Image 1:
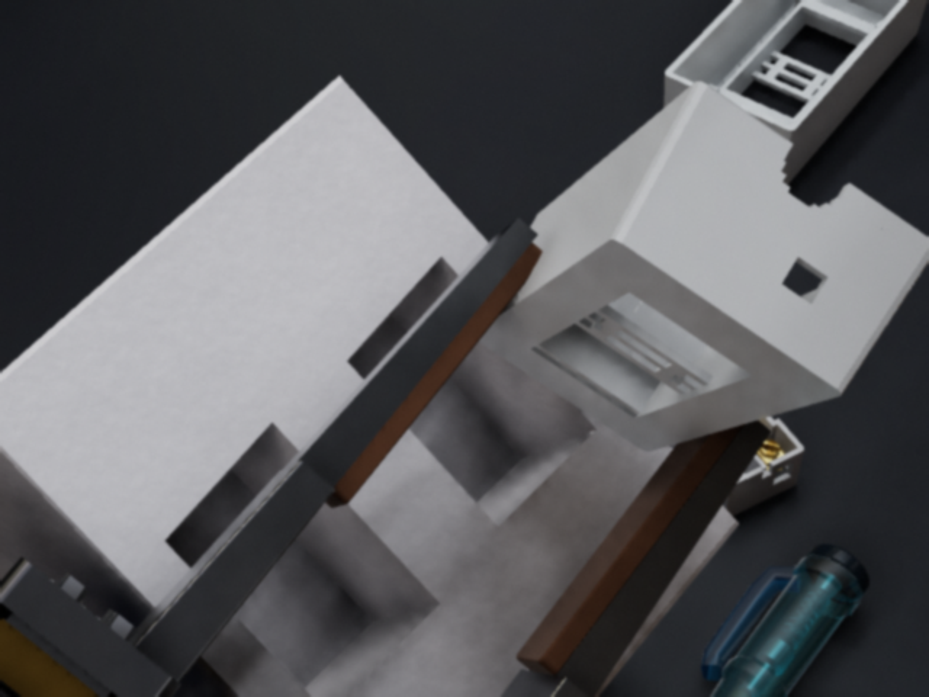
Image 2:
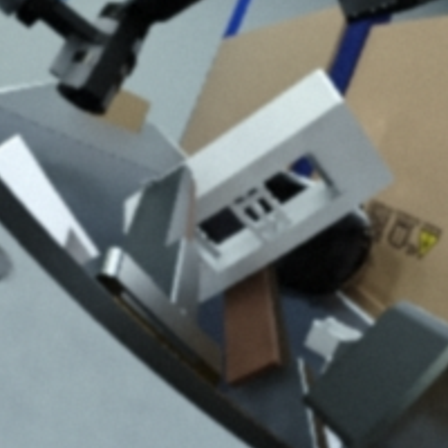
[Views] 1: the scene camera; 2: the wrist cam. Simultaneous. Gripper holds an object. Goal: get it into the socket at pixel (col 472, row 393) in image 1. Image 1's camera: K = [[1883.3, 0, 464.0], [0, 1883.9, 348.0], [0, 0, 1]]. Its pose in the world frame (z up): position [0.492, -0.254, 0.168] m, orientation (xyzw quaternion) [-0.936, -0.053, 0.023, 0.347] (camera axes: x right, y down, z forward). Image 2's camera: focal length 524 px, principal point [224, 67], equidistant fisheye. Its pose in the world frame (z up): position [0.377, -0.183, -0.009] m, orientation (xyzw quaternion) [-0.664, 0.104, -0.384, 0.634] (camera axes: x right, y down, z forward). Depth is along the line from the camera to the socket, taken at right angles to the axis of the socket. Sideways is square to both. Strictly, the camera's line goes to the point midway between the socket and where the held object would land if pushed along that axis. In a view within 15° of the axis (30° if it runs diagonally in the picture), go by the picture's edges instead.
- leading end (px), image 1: [593, 336]
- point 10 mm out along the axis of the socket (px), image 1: [498, 380]
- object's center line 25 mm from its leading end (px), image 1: [641, 311]
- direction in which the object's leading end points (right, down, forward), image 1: [-0.22, 0.14, 0.97]
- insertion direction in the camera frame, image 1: [-0.41, 0.22, 0.88]
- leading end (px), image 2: [157, 256]
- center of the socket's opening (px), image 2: [101, 289]
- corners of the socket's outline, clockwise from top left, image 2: [70, 225], [137, 316], [137, 355], [57, 255]
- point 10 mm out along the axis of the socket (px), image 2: [128, 273]
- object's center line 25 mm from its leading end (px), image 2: [219, 218]
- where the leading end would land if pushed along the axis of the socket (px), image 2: [113, 282]
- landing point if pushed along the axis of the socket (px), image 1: [543, 360]
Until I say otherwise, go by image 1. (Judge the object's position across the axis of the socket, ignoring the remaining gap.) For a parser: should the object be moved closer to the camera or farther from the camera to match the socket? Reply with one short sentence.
It should be moved closer to the camera.
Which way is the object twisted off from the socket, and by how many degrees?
Counterclockwise, 13°
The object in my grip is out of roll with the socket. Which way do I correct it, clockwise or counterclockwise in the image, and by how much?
Clockwise, by 13°.
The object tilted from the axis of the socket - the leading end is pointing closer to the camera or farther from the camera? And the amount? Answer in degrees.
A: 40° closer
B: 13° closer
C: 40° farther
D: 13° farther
D
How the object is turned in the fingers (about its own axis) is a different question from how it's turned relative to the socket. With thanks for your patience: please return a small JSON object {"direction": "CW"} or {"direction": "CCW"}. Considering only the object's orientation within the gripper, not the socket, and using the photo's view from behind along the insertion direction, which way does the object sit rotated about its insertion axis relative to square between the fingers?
{"direction": "CCW"}
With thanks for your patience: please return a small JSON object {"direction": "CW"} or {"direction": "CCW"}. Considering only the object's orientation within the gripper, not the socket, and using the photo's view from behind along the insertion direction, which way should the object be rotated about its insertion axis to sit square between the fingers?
{"direction": "CW"}
